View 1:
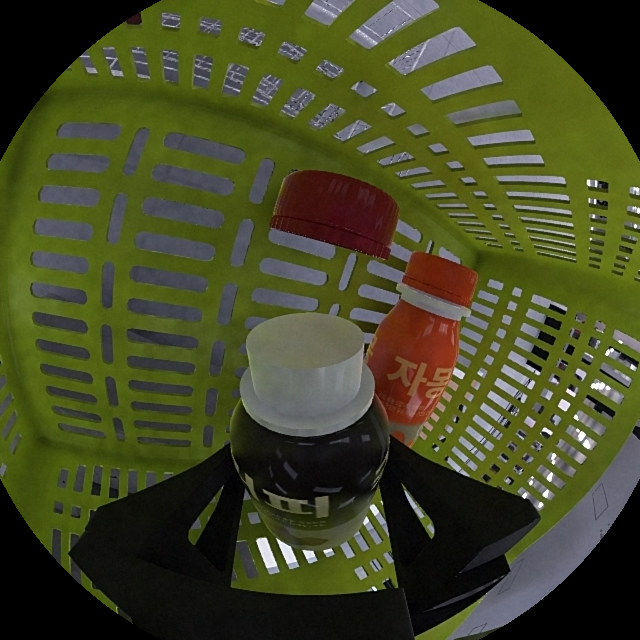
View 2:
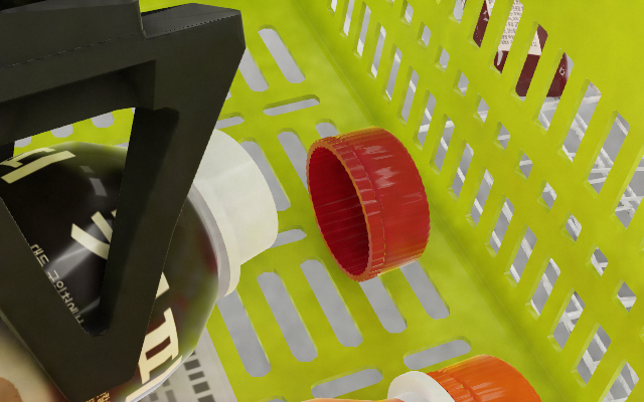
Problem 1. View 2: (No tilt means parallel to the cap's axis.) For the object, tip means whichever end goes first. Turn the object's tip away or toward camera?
toward
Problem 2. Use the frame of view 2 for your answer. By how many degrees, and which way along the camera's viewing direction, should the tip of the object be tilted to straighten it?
12° toward the camera
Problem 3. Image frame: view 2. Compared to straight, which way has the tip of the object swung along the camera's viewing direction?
Away from the camera
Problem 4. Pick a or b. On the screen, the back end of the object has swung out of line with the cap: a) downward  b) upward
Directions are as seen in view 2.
a
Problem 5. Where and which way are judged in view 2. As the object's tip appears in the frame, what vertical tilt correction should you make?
Tip tilted down
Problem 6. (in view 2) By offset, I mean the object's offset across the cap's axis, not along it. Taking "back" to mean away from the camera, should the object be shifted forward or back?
back
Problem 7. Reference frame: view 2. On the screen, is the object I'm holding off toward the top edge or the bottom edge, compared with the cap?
top
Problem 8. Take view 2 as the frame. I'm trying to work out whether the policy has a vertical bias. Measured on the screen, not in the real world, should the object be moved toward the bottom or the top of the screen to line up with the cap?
Bottom
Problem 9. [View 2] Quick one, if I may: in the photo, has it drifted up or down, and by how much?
Up, 13.2 mm
